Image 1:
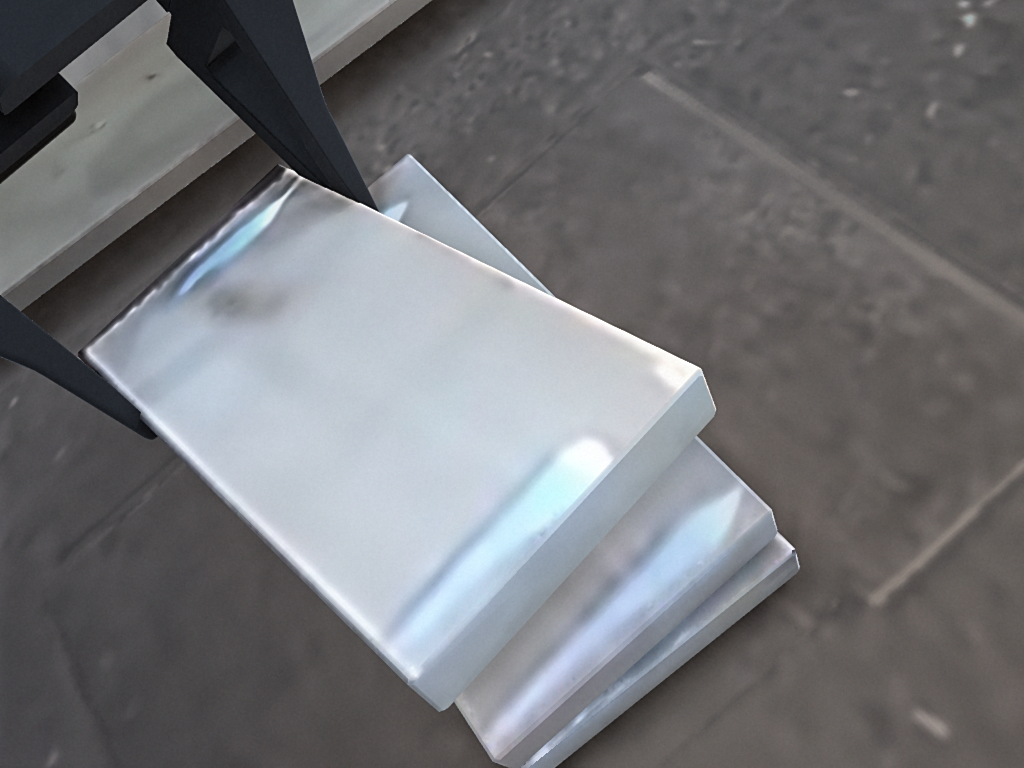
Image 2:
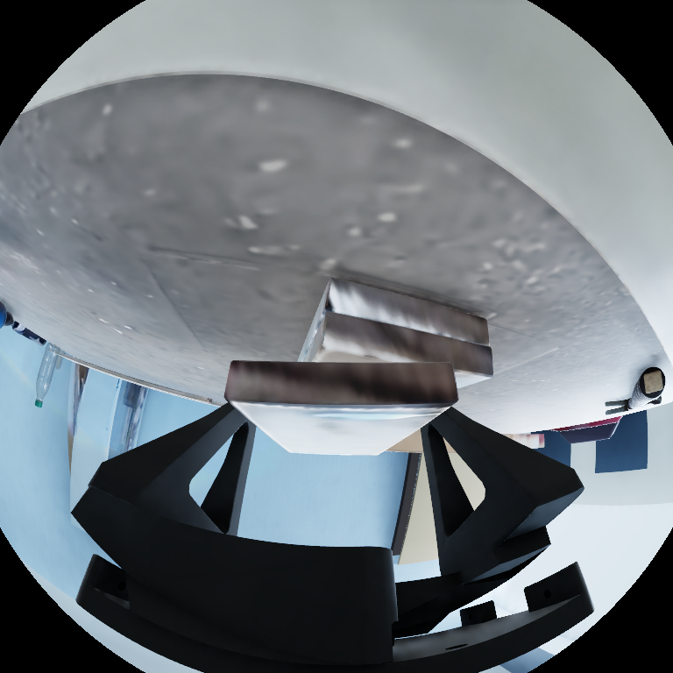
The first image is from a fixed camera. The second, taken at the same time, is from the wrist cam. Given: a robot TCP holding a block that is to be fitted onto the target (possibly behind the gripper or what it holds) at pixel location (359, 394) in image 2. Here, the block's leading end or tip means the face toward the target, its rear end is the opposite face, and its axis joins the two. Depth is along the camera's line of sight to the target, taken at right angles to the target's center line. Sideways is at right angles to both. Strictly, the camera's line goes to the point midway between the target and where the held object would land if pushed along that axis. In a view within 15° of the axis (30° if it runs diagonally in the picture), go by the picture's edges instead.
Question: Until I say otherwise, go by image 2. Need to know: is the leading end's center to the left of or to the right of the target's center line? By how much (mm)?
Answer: left, 12 mm
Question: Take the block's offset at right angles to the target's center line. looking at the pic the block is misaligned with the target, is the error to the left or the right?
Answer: to the left
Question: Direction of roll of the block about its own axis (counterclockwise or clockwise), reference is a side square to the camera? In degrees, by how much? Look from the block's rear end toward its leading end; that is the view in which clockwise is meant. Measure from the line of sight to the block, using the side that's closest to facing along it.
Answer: clockwise, 1°
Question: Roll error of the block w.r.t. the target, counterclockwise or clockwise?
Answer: counterclockwise
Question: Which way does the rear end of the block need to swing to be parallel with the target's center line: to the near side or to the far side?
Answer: far side
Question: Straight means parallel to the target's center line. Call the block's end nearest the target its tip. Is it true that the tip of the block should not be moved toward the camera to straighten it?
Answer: No
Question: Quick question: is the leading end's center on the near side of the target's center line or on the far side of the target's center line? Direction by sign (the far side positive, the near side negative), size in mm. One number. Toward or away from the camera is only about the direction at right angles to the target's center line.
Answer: -9
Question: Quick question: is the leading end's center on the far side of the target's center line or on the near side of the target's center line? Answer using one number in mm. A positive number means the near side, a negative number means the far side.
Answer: +9
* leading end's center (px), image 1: [358, 394]
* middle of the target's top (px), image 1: [442, 401]
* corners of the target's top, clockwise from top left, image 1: [200, 320], [409, 150], [780, 515], [492, 763]
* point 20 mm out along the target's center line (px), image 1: [410, 364]
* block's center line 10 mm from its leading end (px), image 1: [337, 368]
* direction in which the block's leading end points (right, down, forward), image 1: [0.36, 0.59, 0.72]
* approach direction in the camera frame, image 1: [0.32, 0.45, 0.84]
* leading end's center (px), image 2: [336, 417]
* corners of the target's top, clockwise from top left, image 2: [316, 344], [494, 378], [373, 411], [290, 398]
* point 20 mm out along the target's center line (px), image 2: [355, 425]
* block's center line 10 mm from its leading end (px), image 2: [335, 434]
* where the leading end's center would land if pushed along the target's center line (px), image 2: [339, 389]
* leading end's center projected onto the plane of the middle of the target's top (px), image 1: [389, 424]
